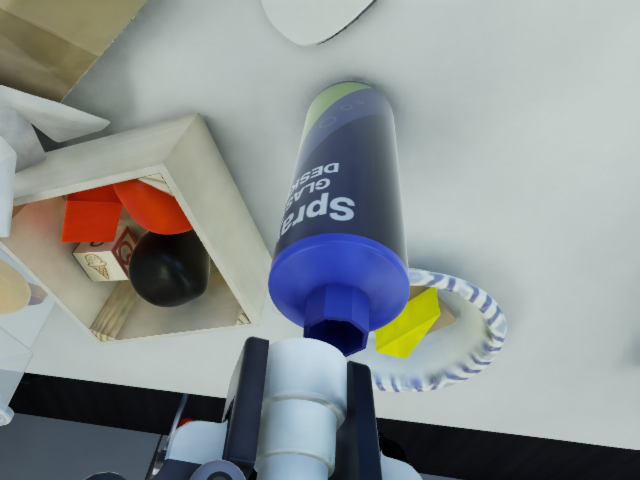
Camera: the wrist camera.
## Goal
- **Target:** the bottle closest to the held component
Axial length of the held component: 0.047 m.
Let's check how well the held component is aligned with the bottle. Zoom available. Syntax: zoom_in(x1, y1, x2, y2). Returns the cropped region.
zoom_in(160, 210, 430, 480)
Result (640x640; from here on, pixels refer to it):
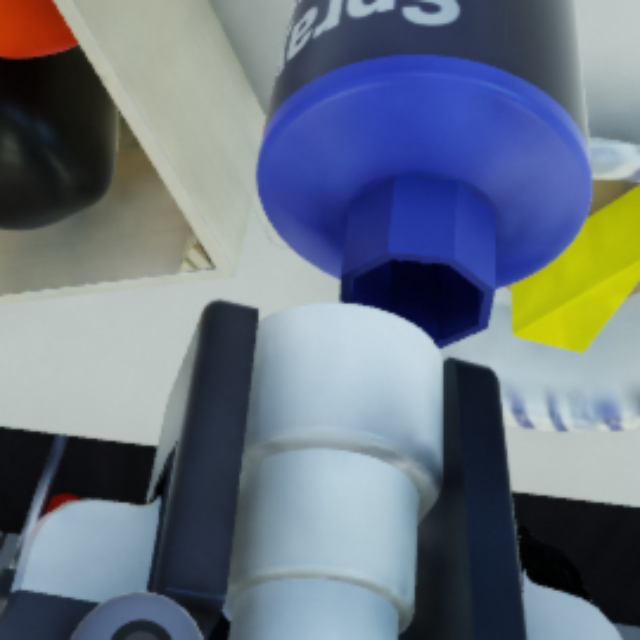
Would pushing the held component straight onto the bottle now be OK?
Not yet. Tilt the held component's tail end 2° to the left, pivoting on its leading end. Move the held component 9.5 mm to the right and 1.7 mm nearer to the camera. Then push it straight on.
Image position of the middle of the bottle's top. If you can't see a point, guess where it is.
[415, 303]
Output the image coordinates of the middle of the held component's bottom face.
[338, 364]
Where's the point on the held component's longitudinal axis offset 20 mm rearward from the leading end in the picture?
[326, 514]
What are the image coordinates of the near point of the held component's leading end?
[342, 300]
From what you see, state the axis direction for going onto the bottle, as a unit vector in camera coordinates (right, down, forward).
[0.08, -0.65, 0.75]
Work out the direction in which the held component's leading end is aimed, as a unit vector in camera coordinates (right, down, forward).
[0.04, -0.65, 0.76]
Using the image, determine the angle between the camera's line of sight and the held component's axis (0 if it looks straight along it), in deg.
57
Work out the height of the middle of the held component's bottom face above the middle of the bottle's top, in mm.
9.6
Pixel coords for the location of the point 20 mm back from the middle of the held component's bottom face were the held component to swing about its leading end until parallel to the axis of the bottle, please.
[319, 514]
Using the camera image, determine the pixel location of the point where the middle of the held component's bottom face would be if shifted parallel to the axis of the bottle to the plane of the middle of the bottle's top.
[346, 304]
